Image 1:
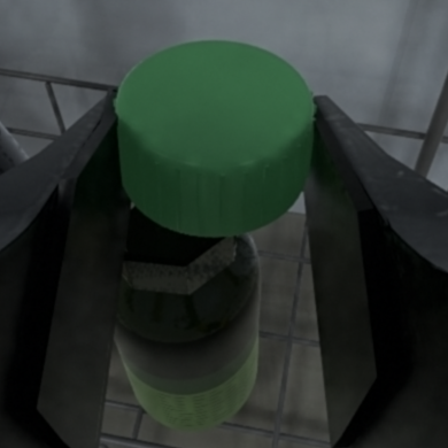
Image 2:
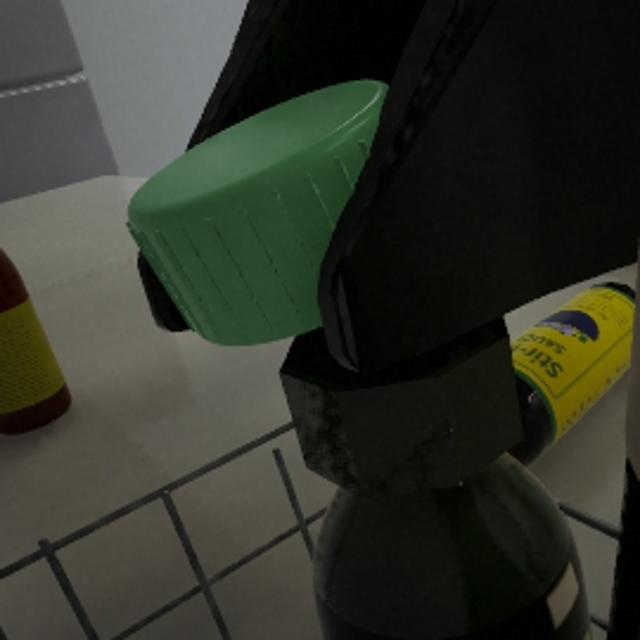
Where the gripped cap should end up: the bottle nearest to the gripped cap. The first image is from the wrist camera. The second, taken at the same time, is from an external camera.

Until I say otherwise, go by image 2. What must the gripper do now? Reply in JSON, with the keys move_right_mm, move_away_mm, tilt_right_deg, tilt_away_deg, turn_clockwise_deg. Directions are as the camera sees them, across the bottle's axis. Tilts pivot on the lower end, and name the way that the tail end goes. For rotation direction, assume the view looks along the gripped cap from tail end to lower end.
{"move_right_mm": 7.9, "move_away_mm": -6.1, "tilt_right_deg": 12, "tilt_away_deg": 7, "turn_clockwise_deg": 0}
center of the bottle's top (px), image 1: (168,197)
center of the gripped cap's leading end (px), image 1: (214,164)
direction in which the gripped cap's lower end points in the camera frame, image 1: [-0.03, 0.77, 0.64]
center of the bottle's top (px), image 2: (391,333)
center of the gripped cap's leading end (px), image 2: (315,264)
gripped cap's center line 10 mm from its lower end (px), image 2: (282,198)
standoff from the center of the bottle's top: 9.8 mm
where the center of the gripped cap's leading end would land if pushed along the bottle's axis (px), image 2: (331,330)
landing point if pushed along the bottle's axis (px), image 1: (216,188)
